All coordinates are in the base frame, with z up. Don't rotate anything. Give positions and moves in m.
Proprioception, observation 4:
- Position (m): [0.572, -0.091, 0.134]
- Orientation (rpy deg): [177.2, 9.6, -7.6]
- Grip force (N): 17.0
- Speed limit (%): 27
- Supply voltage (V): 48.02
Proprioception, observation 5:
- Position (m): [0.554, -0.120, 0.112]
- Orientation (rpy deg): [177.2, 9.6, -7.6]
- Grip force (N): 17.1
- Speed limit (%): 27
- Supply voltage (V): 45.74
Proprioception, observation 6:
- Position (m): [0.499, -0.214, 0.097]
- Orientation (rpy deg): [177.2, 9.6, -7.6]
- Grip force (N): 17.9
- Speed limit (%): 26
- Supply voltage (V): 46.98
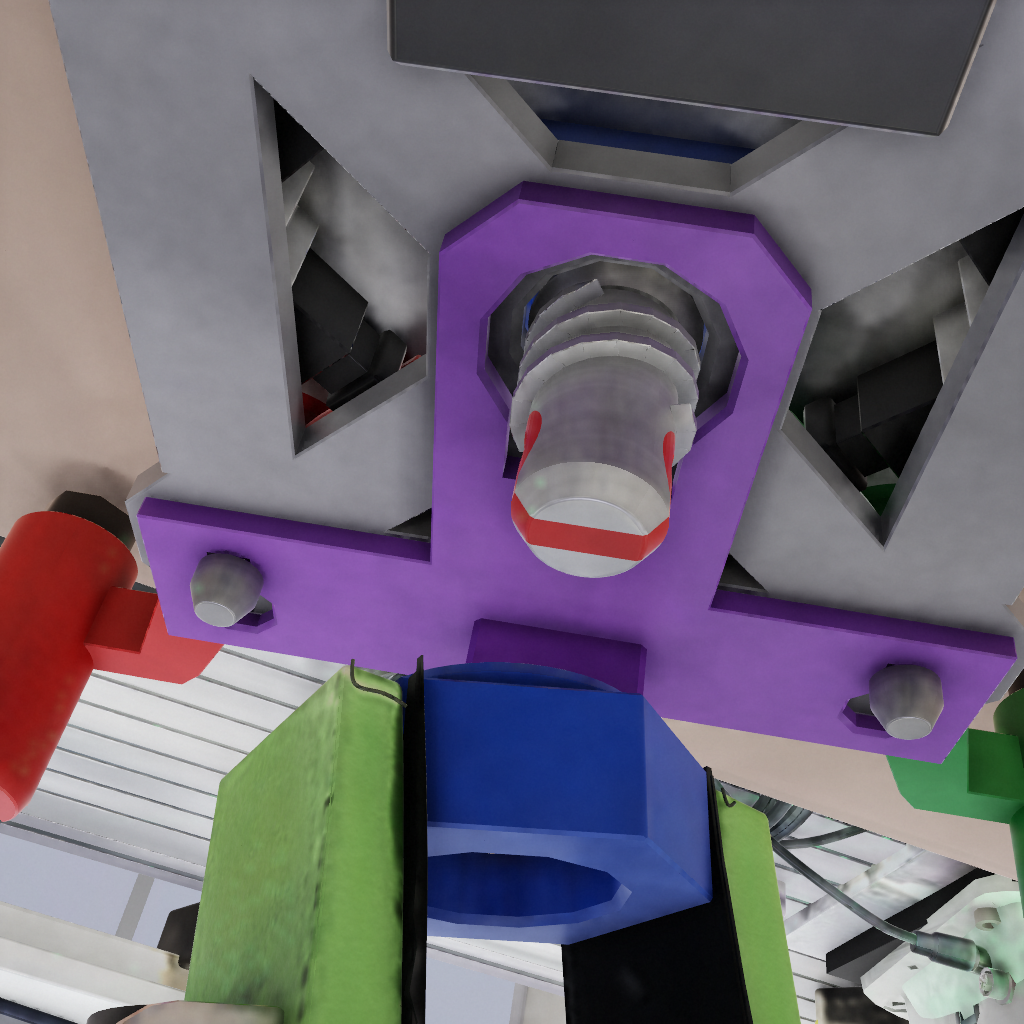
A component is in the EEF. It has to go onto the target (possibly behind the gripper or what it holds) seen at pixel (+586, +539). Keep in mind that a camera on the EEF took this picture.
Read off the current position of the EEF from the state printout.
[0.499, -0.214, 0.097]
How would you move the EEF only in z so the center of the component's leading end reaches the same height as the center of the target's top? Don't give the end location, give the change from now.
[0.000, 0.000, -0.017]
